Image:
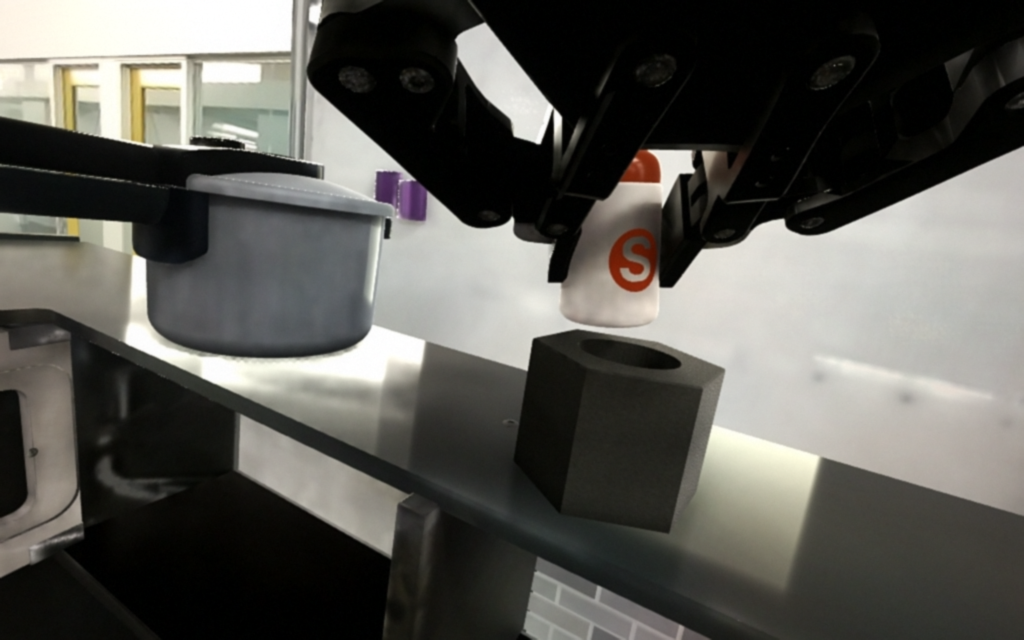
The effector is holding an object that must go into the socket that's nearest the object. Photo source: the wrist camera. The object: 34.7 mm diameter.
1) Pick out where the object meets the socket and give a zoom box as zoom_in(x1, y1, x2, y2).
zoom_in(410, 160, 700, 450)
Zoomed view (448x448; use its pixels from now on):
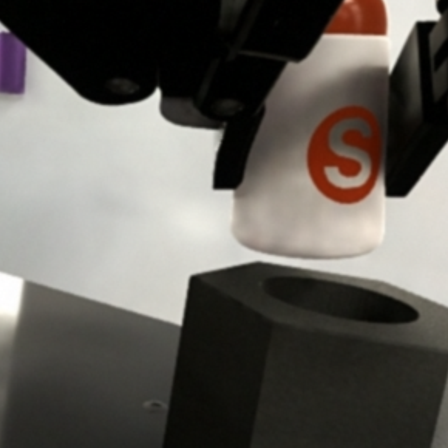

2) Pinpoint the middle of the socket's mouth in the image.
(337, 298)

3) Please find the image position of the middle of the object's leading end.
(304, 243)

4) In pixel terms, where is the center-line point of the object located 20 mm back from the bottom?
(309, 157)

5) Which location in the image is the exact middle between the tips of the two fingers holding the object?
(306, 153)

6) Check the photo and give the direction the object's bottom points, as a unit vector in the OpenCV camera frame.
[-0.01, 0.97, 0.25]

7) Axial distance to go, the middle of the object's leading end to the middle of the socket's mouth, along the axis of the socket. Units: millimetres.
10.7 mm

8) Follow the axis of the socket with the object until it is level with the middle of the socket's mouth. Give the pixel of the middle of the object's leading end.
(296, 288)

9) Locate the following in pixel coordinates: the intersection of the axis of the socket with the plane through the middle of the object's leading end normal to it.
(346, 252)

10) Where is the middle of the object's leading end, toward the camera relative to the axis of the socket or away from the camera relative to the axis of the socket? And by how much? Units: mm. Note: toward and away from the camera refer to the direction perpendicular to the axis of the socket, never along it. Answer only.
away, 1.8 mm

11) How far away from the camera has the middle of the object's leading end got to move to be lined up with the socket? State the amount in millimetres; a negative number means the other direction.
-1.8

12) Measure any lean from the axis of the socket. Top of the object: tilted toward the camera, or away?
Toward

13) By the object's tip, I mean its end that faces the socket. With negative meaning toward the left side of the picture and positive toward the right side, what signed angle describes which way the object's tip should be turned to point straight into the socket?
-6.6°

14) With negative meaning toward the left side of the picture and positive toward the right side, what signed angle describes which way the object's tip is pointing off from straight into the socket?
+6.6°
